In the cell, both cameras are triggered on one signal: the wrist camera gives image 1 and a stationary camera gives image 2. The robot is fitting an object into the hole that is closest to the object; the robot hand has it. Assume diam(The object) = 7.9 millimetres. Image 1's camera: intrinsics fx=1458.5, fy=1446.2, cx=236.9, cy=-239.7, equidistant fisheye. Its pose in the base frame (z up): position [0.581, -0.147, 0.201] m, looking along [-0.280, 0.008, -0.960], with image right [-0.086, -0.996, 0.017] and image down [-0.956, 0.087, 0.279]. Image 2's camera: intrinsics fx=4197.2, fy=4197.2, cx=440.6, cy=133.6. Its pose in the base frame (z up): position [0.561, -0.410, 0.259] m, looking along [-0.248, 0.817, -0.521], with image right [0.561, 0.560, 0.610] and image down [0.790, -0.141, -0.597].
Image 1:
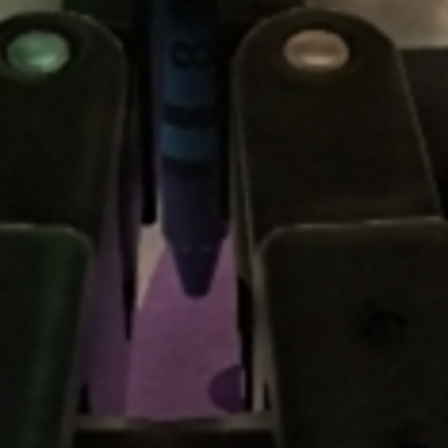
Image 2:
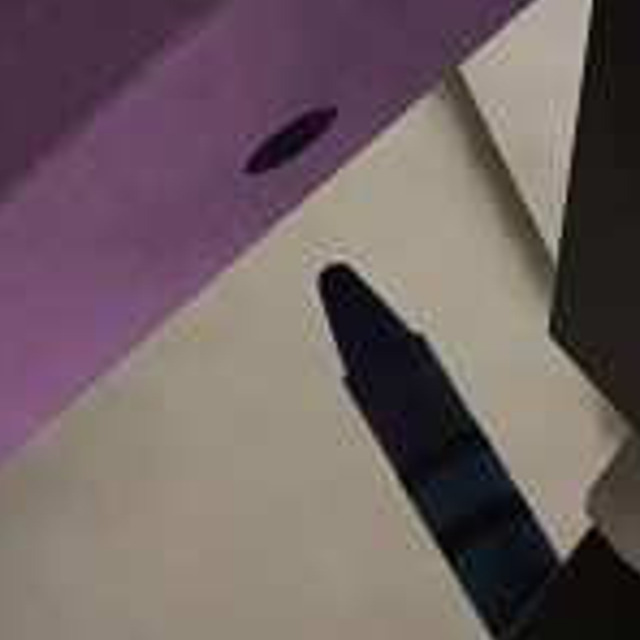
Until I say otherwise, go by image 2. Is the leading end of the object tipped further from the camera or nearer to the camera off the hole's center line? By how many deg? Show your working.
If it were straight, the object would be seen about 76° from end-on
It's seen about 73° from end-on
Its tail end leans 76 - 73 = 3° nearer to the camera, so its leading end points further from the camera
=> 3° further

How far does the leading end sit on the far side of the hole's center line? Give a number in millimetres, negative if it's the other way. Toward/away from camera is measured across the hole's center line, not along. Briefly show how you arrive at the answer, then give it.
Image 2: leading end at (328, 266), hole at (290, 141)
Image 1: leading end at (196, 295), hole at (248, 388)
Let g be the gap along the axis, d the offset away from image 2's camera, and s the offset to the right in image 2
s ≈ -3.3 mm
In image 2 it looks 10.2 mm out along the axis: 0.96 g + 0.27 d = 10.2
In image 1 it looks -4.6 mm across the axis (right is positive): -0.79 d - 0.61 s = -4.6
Solving: g = 8.3 mm, d = 8.4 mm
=> +8.4

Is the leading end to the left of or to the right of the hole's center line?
Left

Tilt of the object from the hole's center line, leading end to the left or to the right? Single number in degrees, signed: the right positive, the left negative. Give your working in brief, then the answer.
Leading end at (328, 266)
30 mm back along its center line: (513, 576)
If it were straight, that would be at (536, 566)
The difference has a component of 24.8 px to the left
At about 12.55 px/mm, that's 24.8 / 12.55 = 2.0 mm
Its tail end leans asin(2.0 / 30) = 4° that way, so its leading end points to the right
=> +4
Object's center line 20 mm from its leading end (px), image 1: (194, 145)
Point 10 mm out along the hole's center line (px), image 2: (360, 240)
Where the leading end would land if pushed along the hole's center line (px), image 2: (272, 186)
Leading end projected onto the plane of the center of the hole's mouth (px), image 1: (203, 350)
